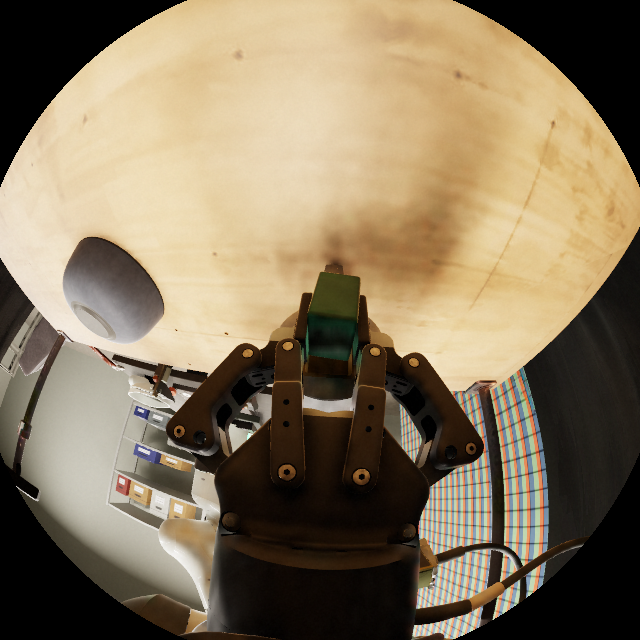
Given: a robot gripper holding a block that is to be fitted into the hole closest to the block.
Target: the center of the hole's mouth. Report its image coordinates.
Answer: (329, 345)
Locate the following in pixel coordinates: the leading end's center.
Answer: (331, 335)
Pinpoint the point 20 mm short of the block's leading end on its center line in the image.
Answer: (334, 313)
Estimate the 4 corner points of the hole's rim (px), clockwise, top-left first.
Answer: (311, 318), (351, 321), (351, 375), (304, 372)
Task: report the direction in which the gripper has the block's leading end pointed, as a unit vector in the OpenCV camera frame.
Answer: [-0.04, 0.69, 0.72]
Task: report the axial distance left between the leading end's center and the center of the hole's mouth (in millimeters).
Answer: 3.2 mm
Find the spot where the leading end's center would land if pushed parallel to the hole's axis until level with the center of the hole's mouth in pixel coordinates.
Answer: (331, 337)
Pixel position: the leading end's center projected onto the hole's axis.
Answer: (330, 342)
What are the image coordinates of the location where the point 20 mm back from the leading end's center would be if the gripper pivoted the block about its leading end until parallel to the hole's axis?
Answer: (333, 315)
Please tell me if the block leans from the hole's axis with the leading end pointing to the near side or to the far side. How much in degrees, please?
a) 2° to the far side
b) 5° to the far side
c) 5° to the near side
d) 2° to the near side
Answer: c
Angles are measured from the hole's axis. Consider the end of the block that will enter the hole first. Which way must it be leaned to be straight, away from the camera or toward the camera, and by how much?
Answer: Away from the camera, 5°
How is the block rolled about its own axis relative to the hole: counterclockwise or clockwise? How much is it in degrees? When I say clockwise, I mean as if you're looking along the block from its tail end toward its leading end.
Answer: clockwise, 6°
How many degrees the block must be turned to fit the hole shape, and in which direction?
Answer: 6° counterclockwise
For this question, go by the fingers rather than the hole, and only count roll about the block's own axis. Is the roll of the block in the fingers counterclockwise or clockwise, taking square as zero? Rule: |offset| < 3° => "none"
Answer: clockwise
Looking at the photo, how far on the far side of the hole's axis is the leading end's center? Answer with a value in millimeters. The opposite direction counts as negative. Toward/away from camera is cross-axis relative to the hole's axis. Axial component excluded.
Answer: 6.1
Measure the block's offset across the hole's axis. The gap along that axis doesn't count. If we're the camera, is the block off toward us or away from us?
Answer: away from us
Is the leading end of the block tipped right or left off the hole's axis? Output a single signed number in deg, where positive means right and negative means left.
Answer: -1
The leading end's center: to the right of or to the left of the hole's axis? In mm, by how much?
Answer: right, 0.7 mm
